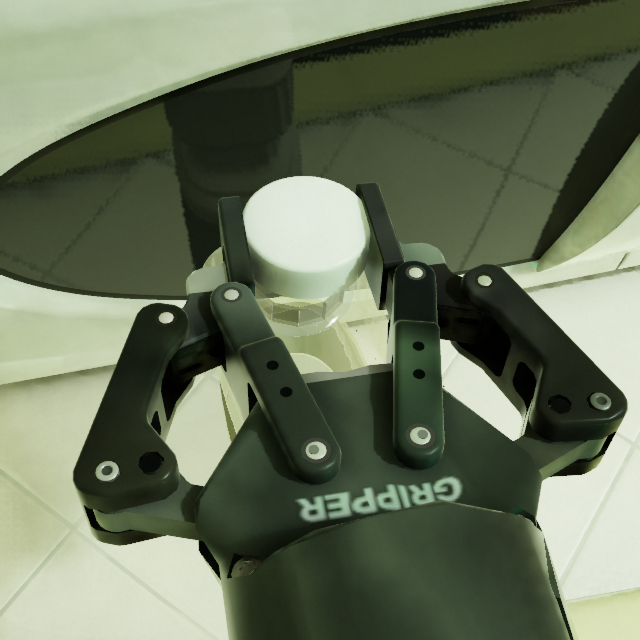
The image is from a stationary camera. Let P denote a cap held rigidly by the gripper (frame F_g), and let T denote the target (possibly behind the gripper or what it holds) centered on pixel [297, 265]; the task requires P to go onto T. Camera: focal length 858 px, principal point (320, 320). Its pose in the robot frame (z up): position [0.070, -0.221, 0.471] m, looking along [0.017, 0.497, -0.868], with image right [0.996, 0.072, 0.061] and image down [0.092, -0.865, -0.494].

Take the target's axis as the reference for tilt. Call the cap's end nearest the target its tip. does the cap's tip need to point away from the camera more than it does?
yes
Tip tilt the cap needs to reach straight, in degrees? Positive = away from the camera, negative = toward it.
+6.9°
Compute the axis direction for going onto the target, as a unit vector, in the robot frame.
[0.00, 0.00, -1.00]
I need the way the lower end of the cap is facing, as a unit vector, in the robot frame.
[0.02, -0.12, -0.99]
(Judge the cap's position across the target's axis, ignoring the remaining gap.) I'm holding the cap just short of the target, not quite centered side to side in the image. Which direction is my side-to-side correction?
Leftward.
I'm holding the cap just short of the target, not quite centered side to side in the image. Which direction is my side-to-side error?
Rightward.
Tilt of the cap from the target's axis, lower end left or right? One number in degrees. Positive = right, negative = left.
0.9
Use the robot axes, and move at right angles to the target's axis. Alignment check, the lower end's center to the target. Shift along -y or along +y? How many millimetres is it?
-y, 0.5 mm
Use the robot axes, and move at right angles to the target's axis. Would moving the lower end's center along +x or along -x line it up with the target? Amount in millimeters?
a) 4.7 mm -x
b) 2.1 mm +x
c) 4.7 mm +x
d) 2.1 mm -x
d
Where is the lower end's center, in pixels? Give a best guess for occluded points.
(304, 249)
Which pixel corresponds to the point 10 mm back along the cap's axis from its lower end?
(306, 228)
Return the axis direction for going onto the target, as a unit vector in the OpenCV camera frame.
[-0.06, 0.49, 0.87]
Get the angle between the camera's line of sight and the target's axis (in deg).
33.3°
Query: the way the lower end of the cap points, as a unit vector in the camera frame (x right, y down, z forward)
[-0.05, 0.60, 0.80]
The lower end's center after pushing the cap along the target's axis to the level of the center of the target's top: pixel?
(303, 264)
